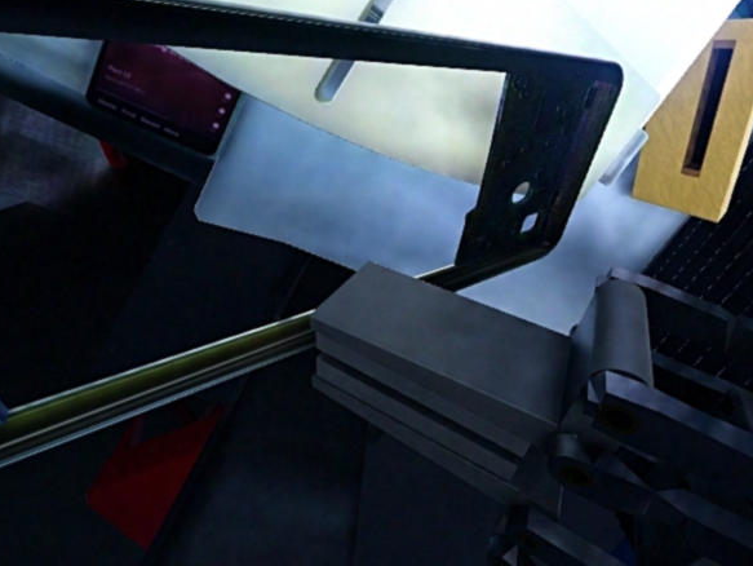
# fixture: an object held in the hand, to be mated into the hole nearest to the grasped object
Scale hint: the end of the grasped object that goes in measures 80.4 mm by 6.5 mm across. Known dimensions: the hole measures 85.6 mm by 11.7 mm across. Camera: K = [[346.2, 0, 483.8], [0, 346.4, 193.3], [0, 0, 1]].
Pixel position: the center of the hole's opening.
(706, 112)

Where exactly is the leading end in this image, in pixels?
(581, 169)

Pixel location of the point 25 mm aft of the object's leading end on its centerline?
(537, 177)

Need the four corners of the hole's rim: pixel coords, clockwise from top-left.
(713, 48), (733, 48), (699, 171), (683, 167)

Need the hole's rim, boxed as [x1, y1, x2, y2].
[683, 48, 733, 171]

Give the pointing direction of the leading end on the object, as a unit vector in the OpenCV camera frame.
[0.78, -0.15, 0.60]

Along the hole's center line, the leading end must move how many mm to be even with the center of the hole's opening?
Hard to tell from nearly end-on: roughly 167 to 198 mm. A side view would settle it.

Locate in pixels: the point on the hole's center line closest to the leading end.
(584, 156)

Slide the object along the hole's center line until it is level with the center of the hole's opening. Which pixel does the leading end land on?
(703, 119)

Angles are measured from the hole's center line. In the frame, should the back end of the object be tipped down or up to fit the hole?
down

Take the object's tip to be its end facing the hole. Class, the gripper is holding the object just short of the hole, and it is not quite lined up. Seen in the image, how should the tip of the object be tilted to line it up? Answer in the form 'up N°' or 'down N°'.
up 4°

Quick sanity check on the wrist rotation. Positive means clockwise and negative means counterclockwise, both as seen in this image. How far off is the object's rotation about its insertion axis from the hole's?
13°

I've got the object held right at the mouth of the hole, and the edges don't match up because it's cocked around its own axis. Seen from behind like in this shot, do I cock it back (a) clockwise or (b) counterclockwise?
b

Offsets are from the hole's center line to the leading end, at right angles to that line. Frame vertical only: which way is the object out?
Toward the bottom

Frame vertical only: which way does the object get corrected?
Toward the top

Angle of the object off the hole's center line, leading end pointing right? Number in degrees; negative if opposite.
+8

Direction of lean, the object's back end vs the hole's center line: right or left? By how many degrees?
8 deg left
